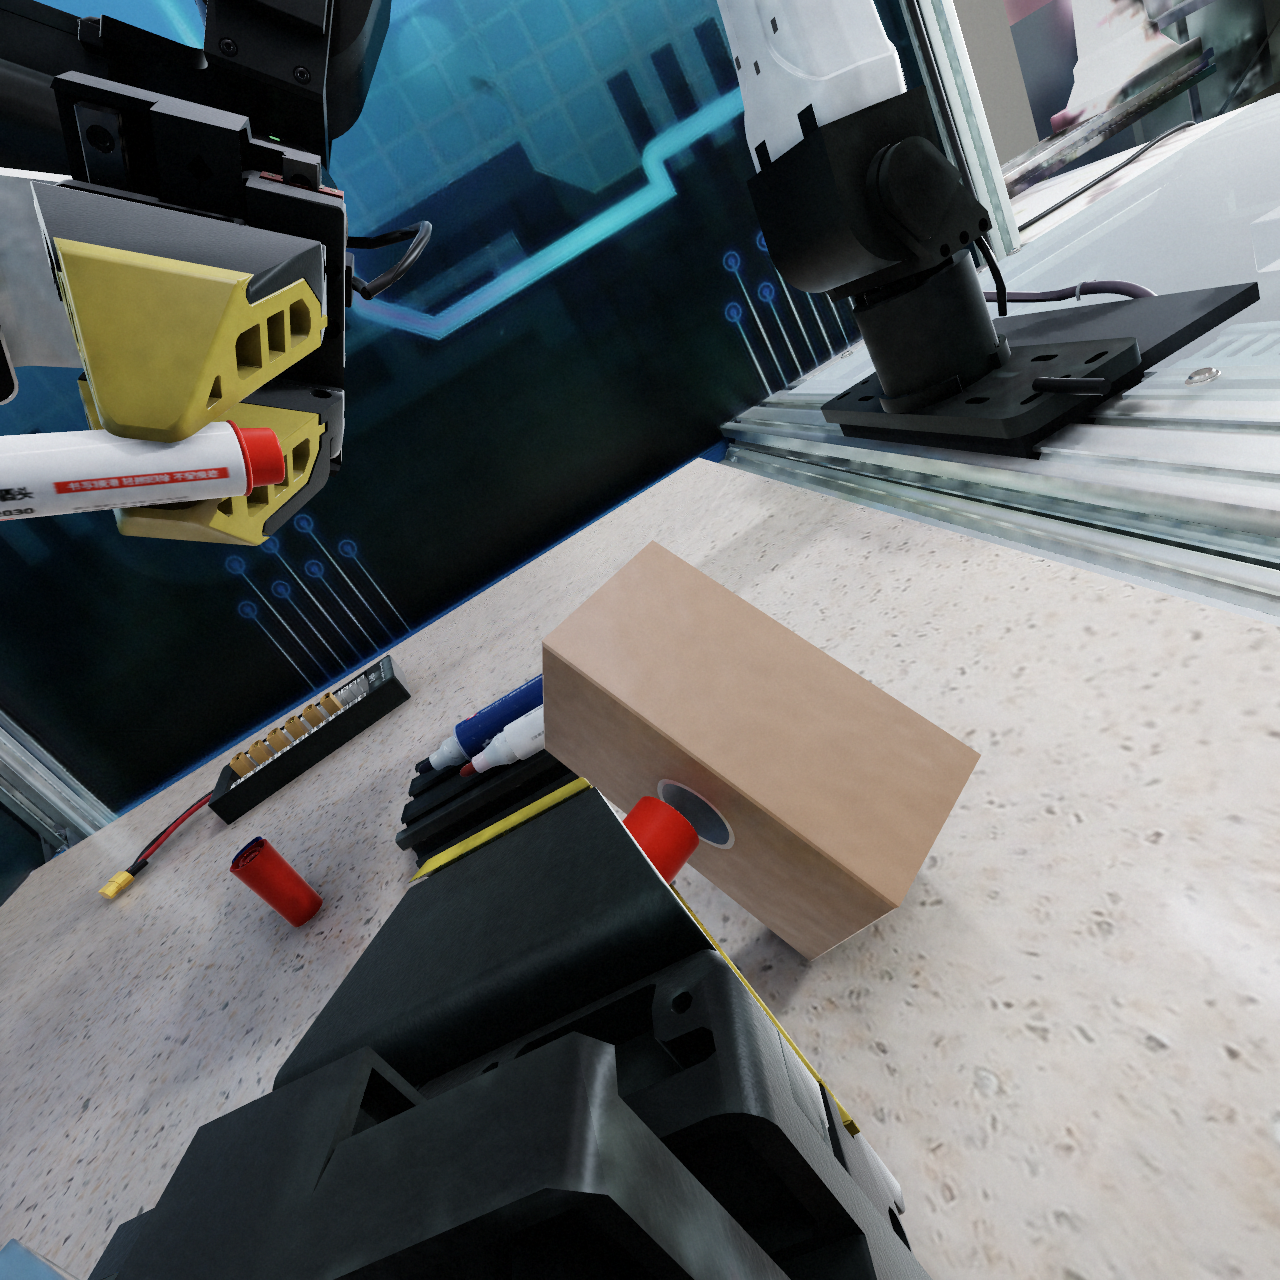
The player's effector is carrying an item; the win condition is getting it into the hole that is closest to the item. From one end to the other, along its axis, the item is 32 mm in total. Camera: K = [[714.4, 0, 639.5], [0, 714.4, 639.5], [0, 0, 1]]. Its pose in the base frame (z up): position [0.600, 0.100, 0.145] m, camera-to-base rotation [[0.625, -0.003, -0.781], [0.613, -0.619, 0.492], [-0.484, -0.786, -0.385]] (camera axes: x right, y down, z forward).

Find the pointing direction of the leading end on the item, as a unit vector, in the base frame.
[-0.02, 1.00, 0.00]

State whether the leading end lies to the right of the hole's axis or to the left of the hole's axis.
left

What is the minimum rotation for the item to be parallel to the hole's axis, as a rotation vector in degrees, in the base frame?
[0, 0, -1]

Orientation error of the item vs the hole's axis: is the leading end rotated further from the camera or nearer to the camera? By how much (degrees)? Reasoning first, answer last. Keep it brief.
If it were straight, the item would be seen about 70° from end-on
It's seen about 69° from end-on
Its back end leans 70 - 69 = 1° nearer to the camera, so its leading end points further from the camera
Answer: 1° further

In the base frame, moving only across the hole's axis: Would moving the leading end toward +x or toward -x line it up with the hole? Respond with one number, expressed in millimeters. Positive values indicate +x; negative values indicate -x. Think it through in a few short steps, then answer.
Move to the right ≈ 3.3 mm, along [0.63, 0.00, -0.77]
Move further from the camera ≈ 2.8 mm, along [-0.77, 0.00, -0.63]
x: 3.3 × 0.63 + 2.8 × -0.77 = -0.1 mm
Answer: -0.1

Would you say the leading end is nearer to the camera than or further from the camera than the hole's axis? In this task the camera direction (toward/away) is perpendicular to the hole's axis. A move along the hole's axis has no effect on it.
nearer

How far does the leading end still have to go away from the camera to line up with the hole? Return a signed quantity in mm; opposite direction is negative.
2.8

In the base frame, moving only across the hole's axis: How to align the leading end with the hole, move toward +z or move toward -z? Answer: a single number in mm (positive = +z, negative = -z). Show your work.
Move to the right ≈ 3.3 mm, along [0.63, 0.00, -0.77]
Move further from the camera ≈ 2.8 mm, along [-0.77, 0.00, -0.63]
z: 3.3 × -0.77 + 2.8 × -0.63 = -4.3 mm
Answer: -4.3

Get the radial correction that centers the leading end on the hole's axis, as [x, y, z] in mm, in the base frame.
[-0.1, 0.0, -4.3]
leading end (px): [669, 821]
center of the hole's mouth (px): [694, 814]
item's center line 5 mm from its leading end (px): [655, 839]
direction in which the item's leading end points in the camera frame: [0.60, -0.62, 0.50]
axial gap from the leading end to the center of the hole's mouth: 6.1 mm
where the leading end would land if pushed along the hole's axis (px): [686, 800]
